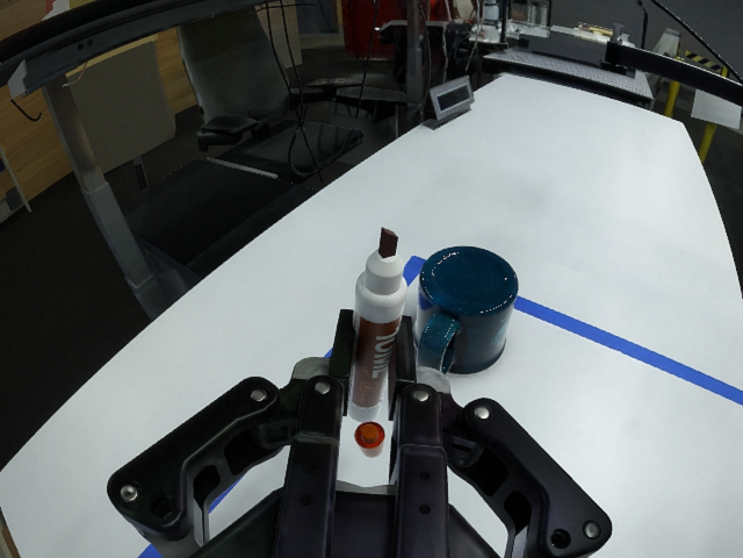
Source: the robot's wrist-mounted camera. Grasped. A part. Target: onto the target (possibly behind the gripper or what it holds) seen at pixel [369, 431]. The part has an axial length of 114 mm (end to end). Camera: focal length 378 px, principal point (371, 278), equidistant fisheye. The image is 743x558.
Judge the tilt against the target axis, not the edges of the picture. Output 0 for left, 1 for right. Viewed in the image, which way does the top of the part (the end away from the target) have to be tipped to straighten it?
0

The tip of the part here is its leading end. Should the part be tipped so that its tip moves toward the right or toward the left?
Its tip should move toward the right.

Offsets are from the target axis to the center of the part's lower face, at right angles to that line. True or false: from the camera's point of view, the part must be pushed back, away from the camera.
True

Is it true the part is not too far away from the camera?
Yes

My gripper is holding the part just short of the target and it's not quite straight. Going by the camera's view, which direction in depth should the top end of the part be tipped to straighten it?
Away from the camera
